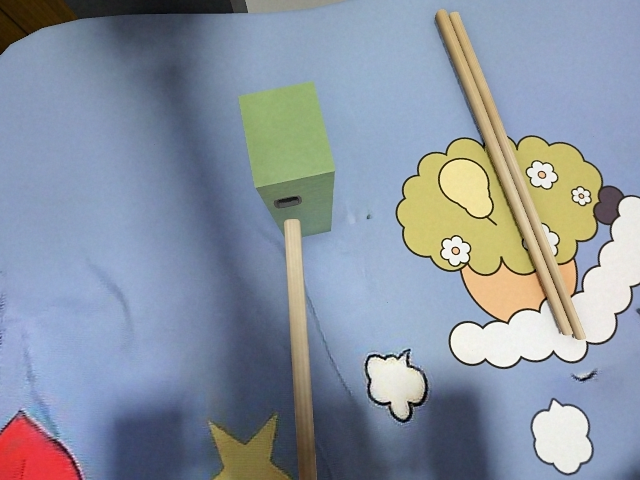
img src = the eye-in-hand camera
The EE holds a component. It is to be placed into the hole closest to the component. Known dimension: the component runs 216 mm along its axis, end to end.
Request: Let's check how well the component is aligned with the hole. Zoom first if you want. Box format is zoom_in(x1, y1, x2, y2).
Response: zoom_in(230, 190, 330, 290)
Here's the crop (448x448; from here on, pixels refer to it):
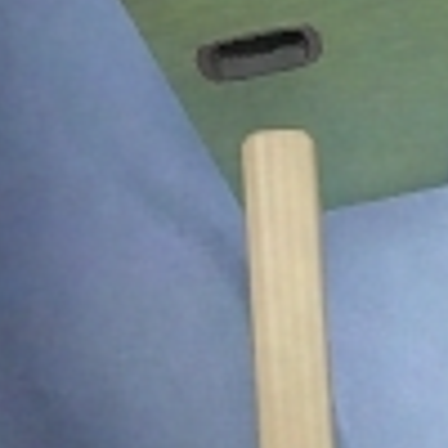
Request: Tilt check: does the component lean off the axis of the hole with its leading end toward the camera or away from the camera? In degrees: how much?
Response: Toward, 4°
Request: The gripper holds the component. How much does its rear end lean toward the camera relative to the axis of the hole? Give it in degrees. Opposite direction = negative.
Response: -4
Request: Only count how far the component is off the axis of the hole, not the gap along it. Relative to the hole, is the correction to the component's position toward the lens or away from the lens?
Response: Toward the lens
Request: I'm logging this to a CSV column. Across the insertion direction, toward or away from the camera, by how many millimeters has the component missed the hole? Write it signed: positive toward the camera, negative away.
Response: -3.4
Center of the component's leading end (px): (278, 137)
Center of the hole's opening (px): (259, 54)
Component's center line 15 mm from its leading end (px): (289, 307)
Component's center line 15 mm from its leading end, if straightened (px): (312, 302)
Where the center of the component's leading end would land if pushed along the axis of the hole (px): (264, 68)
